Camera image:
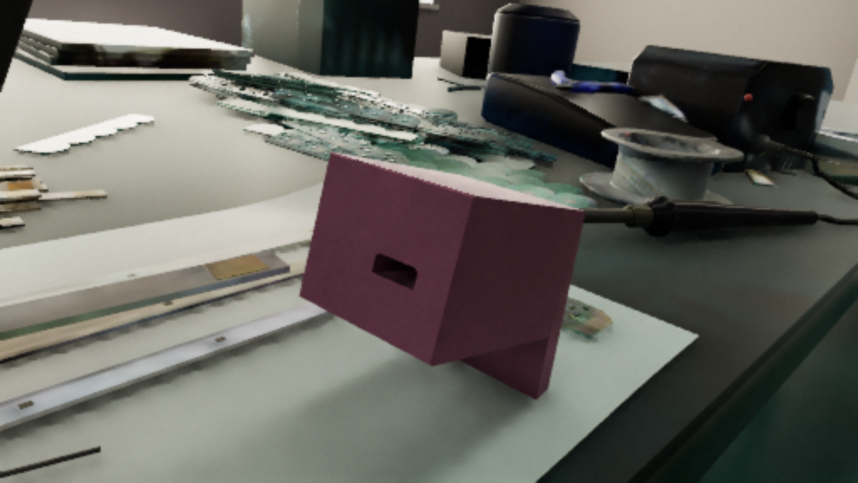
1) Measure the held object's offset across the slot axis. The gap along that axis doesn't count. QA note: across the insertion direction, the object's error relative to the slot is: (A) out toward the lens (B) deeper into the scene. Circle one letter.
B

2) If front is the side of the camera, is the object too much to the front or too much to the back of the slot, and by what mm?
Too much to the back, 7.7 mm.

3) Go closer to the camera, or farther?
Closer.

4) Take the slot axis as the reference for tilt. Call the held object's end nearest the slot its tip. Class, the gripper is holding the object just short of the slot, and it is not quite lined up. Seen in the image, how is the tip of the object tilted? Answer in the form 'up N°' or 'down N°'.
up 11°

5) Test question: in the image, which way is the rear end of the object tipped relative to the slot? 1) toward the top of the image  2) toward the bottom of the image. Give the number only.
2

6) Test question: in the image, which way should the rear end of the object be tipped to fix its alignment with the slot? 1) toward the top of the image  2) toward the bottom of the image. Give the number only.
1

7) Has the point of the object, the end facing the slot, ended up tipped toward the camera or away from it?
Toward the camera

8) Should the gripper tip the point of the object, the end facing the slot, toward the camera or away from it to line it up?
Away from it

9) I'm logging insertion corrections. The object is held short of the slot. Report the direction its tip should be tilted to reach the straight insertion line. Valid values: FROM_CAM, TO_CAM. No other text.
FROM_CAM

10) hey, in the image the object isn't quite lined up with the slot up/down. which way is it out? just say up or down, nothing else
up
